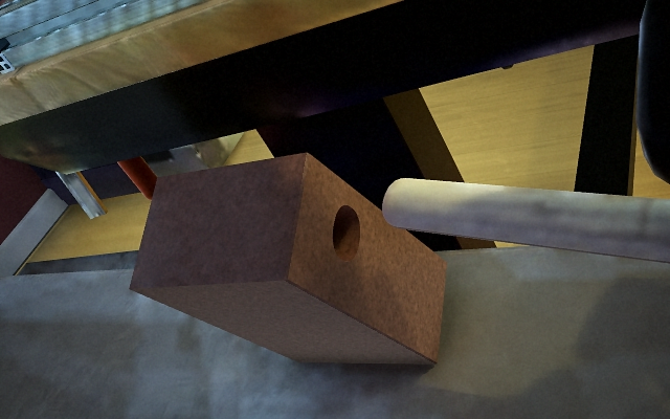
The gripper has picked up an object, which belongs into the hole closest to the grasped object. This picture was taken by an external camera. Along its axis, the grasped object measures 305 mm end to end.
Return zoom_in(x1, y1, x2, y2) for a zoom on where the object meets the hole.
zoom_in(270, 70, 530, 330)
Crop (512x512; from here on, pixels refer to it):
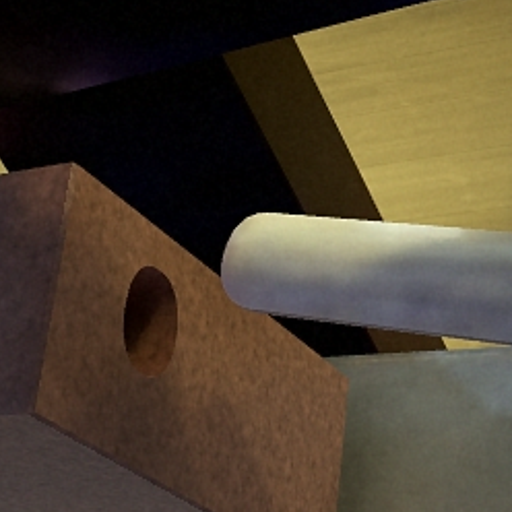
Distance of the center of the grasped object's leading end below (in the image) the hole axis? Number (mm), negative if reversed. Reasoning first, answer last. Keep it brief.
Leading end at (232, 259), hole at (151, 321)
Gap along the axis ≈ 11.1 mm
Pushed straight in, it lands at (149, 269)
Its miss has a component of 52.7 px up in the image
Scale that way ≈ 8.67 px/mm
Offset = 52.7 / 8.67 = 6.1 mm
Answer: -6.1
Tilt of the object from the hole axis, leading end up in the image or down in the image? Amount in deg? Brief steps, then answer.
Leading end at (232, 259)
20 mm back along its center line: (393, 276)
If it were straight, that would be at (398, 240)
The difference has a component of 35.1 px down in the image
At about 9.58 px/mm, that's 35.1 / 9.58 = 3.7 mm
Its tail end leans asin(3.7 / 20) = 11° that way, so its leading end points up in the image
Answer: Up, 11°
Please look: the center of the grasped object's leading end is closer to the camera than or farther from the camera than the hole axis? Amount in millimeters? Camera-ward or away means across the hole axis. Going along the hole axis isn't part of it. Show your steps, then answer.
Leading end at (232, 259), hole at (151, 321)
Gap along the axis ≈ 11.1 mm
Pushed straight in, it lands at (149, 269)
Its miss has a component of 3.7 px farther from the camera
Scale that way ≈ 4.67 px/mm
Offset = 3.7 / 4.67 = 0.8 mm
Answer: Farther, 0.8 mm
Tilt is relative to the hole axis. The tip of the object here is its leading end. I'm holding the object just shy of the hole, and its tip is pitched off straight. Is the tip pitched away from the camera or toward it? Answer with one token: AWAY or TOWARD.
AWAY
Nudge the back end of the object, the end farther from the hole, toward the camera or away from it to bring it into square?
Away from it
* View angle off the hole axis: 57°
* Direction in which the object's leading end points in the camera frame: [-0.80, -0.09, 0.60]
